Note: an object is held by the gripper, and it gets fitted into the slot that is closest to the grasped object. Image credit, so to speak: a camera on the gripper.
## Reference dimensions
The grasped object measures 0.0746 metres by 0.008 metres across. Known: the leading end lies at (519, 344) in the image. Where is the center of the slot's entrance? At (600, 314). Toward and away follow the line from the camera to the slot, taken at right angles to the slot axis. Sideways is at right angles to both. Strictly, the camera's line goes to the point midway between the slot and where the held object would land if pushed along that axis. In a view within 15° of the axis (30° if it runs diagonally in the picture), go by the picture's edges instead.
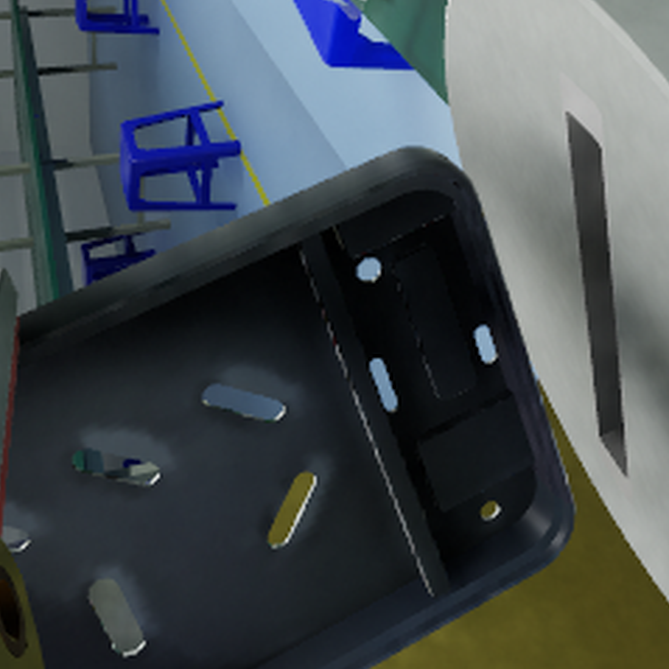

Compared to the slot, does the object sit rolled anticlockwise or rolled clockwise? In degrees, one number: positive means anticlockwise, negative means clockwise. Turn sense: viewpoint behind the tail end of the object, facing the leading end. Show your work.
Across its leading end, its midline runs from (460, 157) to (572, 510)
Matched to the slot, that would run from (488, 184) to (544, 471)
So it's rolled about 15° anticlockwise
=> 15

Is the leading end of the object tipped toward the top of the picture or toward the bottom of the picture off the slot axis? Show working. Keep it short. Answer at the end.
Leading end at (519, 344)
50 mm back along its center line: (218, 498)
If it were straight, that would be at (211, 475)
The difference has a component of 23.8 px toward the bottom of the picture
At about 7.47 px/mm, that's 23.8 / 7.47 = 3.2 mm
Its tail end leans asin(3.2 / 50) = 4° that way, so its leading end points toward the top of the picture
=> Up

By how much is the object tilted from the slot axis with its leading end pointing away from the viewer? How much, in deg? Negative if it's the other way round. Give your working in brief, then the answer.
If it were straight, the object would be seen about 77° from end-on
It's seen about 77° from end-on
Its tail end leans 77 - 77 = 0°
=> 0
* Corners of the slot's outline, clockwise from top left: (565, 107), (601, 144), (628, 483), (599, 438)
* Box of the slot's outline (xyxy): [565, 107, 628, 483]
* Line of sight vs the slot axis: 73°
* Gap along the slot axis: 14.4 mm
